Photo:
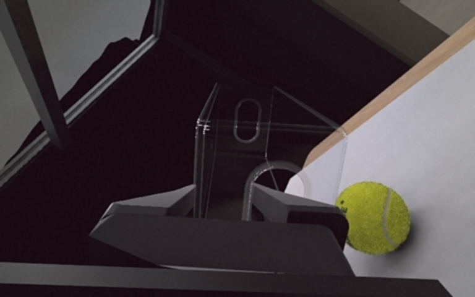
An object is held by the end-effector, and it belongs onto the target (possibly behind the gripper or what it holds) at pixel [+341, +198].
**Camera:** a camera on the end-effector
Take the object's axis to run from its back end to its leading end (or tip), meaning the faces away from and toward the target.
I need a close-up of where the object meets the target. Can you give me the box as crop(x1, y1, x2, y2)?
crop(140, 17, 420, 297)
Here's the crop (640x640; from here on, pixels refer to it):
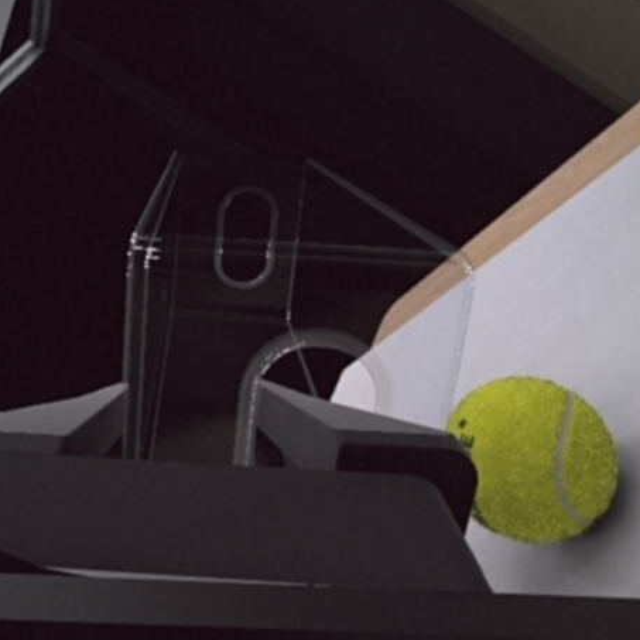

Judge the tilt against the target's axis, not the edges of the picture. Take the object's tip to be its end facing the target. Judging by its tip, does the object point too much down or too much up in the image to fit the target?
up

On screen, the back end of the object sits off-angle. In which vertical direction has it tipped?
Down

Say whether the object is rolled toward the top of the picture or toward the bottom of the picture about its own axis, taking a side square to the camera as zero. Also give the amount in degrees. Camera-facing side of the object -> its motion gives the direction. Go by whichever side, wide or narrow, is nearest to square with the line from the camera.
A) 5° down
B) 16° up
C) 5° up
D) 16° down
D
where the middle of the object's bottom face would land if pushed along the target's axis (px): (475, 392)
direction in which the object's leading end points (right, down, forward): [1.00, 0.07, 0.05]
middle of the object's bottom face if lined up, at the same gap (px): (322, 329)
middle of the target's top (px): (460, 416)
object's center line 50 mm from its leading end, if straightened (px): (233, 239)
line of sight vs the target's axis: 67°
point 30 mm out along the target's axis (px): (398, 377)
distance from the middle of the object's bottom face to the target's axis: 11.4 mm
